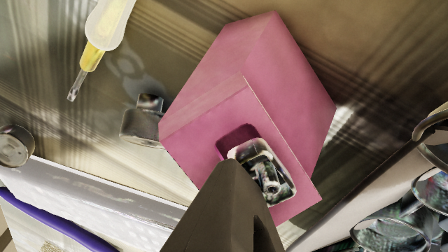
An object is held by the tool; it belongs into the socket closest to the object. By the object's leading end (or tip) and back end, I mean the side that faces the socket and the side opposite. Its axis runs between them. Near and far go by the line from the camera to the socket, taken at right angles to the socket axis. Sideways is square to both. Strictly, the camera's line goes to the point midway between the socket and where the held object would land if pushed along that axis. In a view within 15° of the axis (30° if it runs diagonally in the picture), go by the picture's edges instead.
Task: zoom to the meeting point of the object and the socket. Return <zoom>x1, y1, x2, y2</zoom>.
<zoom>200, 90, 340, 230</zoom>
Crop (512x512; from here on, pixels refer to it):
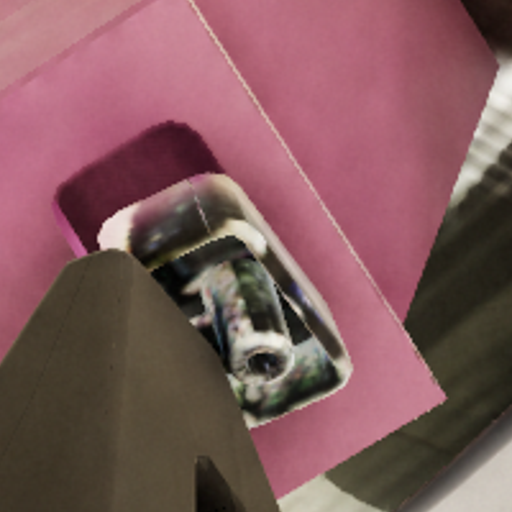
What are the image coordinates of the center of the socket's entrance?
(175, 252)
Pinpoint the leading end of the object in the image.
(215, 269)
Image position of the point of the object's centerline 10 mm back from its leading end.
(238, 368)
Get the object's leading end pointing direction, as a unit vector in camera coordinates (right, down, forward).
[-0.10, -0.60, 0.80]
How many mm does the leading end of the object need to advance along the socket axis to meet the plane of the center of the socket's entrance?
4.1 mm
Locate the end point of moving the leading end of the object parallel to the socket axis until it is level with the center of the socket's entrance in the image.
(203, 242)
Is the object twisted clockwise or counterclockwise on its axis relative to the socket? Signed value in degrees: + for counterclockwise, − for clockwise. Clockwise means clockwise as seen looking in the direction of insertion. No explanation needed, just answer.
0
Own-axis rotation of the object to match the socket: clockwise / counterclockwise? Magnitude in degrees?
0°
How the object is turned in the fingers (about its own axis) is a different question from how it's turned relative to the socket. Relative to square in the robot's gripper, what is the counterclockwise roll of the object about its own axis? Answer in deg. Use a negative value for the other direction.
0
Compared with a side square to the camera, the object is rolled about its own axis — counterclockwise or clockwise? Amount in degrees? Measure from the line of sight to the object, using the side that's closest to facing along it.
18° counterclockwise
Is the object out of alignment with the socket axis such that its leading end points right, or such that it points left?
right
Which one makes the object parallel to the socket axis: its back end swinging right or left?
right
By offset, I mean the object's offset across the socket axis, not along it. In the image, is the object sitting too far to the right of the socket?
Yes
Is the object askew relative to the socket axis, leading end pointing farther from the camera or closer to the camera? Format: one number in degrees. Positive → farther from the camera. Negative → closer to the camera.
-10
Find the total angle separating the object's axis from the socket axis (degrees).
12
